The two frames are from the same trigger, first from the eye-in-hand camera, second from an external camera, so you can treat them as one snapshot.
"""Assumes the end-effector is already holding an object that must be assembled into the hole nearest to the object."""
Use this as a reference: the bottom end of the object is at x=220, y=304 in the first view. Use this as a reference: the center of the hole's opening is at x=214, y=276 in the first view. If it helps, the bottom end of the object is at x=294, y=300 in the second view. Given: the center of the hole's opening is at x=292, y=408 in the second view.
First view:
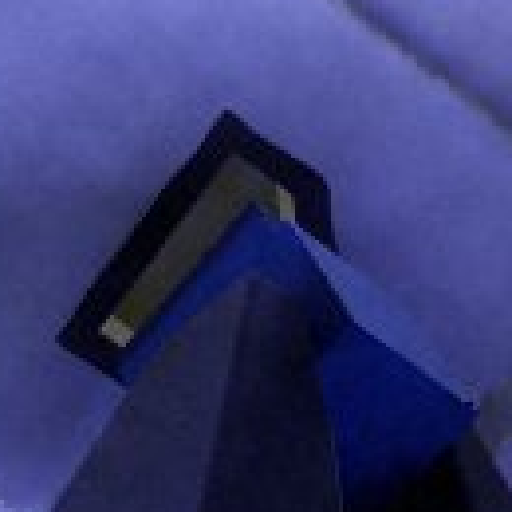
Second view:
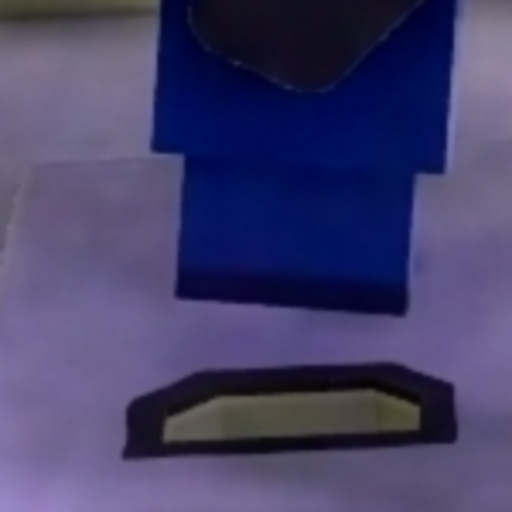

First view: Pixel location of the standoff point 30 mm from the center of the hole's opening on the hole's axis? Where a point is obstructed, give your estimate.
x=262, y=364
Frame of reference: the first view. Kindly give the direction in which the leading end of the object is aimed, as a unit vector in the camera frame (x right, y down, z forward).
[-0.28, -0.35, 0.89]
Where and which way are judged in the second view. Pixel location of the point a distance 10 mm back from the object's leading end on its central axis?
x=303, y=160
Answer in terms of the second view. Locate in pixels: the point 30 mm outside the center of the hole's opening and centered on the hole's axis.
x=262, y=12
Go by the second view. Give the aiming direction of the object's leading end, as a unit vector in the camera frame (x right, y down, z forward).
[-0.07, 1.00, 0.05]
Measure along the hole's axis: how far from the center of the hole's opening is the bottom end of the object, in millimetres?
8.3 mm
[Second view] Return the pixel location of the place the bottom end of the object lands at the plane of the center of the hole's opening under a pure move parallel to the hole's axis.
x=302, y=407
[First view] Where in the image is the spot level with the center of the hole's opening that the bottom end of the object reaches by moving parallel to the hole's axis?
x=209, y=283
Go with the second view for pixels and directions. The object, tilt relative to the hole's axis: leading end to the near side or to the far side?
Near side
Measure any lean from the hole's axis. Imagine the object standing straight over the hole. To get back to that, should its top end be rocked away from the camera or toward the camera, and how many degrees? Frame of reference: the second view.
Toward the camera, 14 degrees.
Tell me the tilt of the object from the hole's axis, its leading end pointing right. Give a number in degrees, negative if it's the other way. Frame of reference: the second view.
-8
